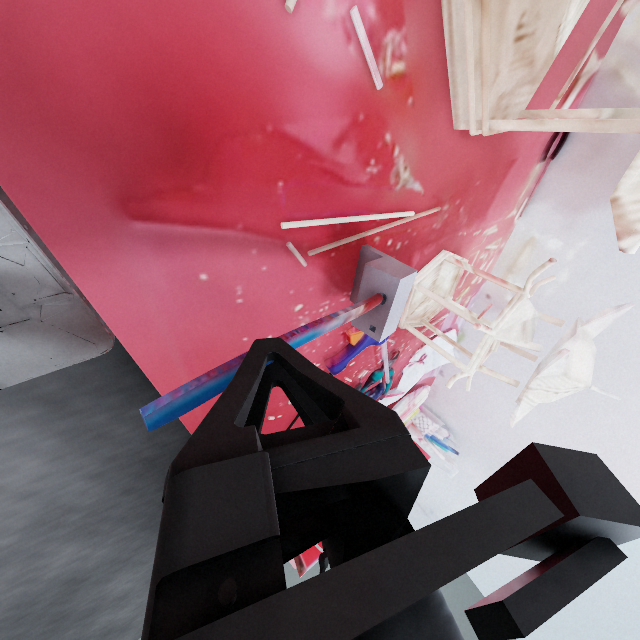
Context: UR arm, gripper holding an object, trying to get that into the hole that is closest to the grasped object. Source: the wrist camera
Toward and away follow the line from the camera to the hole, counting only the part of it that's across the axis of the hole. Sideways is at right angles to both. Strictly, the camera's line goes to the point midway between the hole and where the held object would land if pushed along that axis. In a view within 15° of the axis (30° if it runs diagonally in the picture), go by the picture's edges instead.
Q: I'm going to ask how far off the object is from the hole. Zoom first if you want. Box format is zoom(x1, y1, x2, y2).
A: zoom(320, 260, 420, 360)
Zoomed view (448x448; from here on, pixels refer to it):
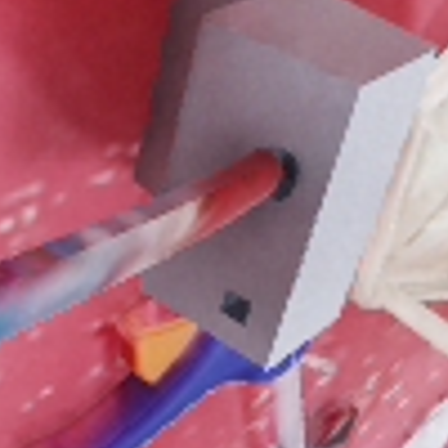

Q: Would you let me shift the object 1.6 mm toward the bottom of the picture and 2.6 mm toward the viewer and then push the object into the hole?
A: No. Tilt the object's back end 5 degrees away from the viewer, pivoting on its leading end. Then make that move, and guide it straight in.
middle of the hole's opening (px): [275, 173]
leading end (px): [262, 172]
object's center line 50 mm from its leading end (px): [119, 246]
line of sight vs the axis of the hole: 37 degrees
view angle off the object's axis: 33 degrees
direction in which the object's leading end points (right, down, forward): [0.66, -0.32, 0.68]
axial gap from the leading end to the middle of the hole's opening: 0.2 mm
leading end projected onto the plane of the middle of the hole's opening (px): [262, 171]
